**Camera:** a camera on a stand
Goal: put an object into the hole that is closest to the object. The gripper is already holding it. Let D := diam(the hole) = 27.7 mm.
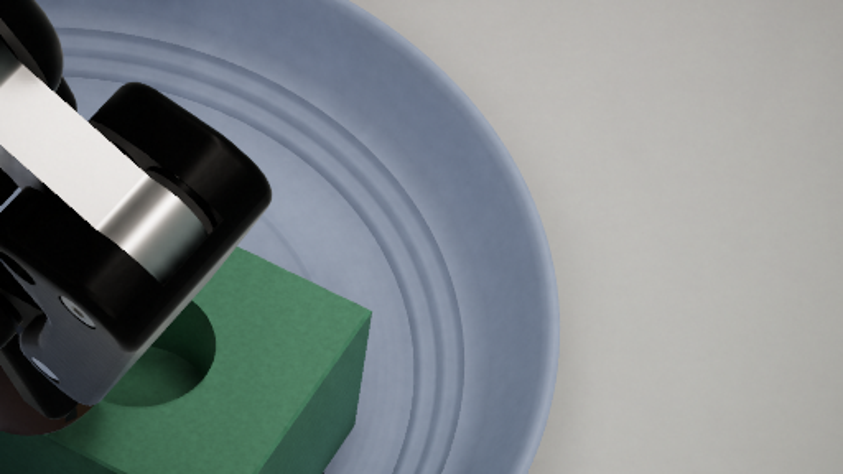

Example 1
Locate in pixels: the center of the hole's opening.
[138, 343]
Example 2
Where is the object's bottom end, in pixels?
[41, 373]
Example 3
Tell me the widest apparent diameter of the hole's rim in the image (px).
157 px
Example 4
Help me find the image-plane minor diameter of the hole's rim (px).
124 px
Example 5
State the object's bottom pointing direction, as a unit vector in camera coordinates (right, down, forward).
[0.10, 0.51, 0.85]
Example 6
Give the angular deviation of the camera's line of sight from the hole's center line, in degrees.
37 deg
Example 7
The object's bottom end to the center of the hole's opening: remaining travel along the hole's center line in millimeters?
5.2 mm
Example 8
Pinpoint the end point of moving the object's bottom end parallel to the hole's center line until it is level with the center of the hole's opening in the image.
[41, 391]
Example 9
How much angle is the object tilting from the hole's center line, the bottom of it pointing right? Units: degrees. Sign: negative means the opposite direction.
+13
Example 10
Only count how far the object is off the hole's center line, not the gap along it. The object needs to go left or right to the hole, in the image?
Right
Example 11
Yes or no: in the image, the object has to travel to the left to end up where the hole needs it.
No
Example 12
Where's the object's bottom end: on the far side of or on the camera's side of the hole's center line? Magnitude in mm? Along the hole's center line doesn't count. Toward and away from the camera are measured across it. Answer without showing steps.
camera's side, 10.2 mm
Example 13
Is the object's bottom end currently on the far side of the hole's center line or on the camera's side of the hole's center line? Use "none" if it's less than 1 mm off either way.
camera's side
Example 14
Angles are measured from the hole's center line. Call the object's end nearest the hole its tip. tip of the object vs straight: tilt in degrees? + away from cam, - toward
+8°
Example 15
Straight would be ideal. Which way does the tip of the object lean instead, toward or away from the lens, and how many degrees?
Away from the lens, 8°
